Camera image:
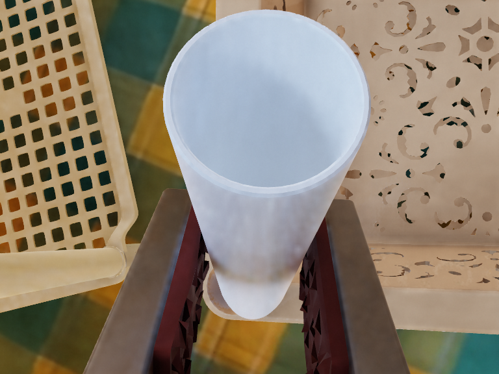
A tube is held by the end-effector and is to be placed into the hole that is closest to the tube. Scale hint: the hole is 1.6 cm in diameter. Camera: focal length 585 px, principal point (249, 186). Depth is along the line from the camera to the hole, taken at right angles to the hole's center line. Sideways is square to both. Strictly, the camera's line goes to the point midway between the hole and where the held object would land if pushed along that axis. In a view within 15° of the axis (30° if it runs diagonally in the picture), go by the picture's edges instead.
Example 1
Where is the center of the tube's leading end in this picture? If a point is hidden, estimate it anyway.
(252, 292)
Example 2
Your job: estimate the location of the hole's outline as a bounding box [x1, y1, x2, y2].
[207, 258, 259, 314]
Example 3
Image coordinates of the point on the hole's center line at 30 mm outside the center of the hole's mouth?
(198, 299)
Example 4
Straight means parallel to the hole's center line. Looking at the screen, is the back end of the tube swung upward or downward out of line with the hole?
upward
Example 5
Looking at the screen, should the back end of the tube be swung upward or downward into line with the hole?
downward
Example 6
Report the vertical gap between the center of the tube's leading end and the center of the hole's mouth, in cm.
0.75
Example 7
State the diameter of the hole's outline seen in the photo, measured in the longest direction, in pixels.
56
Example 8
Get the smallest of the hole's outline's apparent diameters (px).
52
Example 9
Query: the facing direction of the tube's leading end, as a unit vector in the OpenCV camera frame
[-0.01, 0.31, 0.95]
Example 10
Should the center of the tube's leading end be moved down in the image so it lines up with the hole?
no
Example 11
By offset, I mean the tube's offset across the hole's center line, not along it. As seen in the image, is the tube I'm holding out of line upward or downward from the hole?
downward
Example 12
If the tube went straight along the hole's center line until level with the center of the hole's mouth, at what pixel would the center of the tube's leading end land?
(259, 289)
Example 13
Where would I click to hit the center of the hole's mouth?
(232, 286)
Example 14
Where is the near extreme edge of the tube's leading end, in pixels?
(278, 283)
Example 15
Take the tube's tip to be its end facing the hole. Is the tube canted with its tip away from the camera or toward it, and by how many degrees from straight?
Tip away from the camera, 20°
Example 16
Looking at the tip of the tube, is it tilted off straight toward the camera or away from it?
Away
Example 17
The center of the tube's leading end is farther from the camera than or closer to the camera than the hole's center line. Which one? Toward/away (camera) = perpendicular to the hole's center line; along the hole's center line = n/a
closer
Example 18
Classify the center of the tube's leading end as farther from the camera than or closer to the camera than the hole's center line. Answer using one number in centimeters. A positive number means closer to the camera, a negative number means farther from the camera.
+0.73
